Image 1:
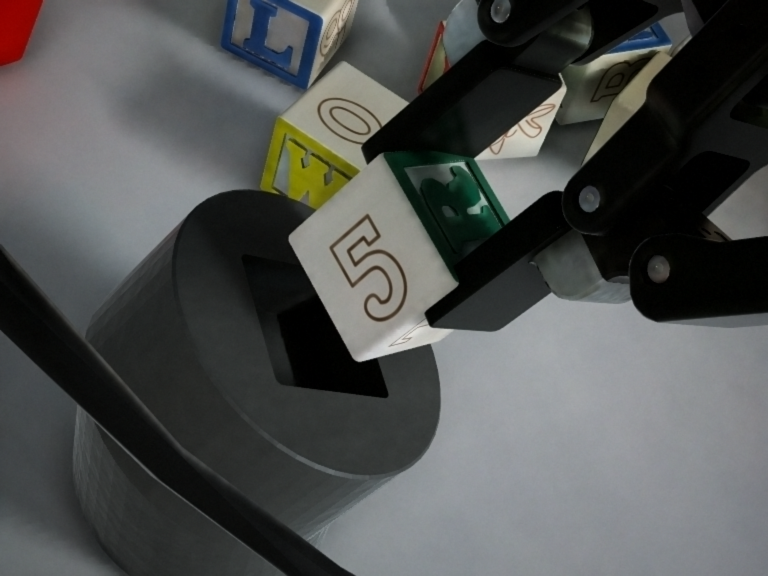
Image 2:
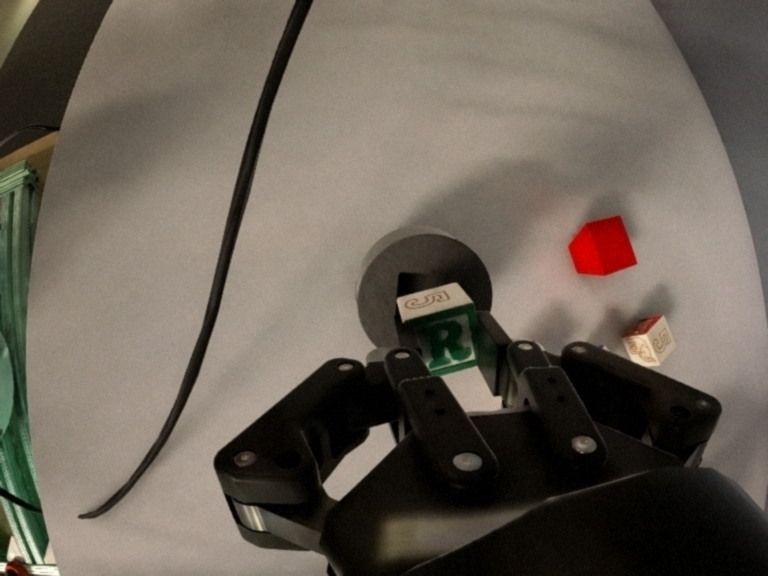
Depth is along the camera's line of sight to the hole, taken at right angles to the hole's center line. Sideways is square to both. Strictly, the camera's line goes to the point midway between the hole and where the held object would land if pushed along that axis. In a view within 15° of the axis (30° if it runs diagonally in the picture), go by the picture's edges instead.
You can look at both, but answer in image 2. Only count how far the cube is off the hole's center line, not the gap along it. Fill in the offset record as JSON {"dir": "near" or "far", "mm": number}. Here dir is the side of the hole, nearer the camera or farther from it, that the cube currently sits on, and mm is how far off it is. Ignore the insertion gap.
{"dir": "far", "mm": 3.4}
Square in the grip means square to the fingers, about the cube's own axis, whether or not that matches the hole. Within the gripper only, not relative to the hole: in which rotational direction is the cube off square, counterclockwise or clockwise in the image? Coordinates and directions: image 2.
Counterclockwise
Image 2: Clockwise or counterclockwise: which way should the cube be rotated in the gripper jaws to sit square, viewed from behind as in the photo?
Clockwise
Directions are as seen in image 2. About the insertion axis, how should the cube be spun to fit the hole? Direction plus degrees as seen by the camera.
CW 18.0°
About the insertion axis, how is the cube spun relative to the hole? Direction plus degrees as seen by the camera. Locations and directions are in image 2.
CCW 18.0°
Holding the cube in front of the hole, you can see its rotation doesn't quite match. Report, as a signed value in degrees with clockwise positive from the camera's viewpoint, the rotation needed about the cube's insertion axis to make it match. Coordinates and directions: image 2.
+18.0 degrees
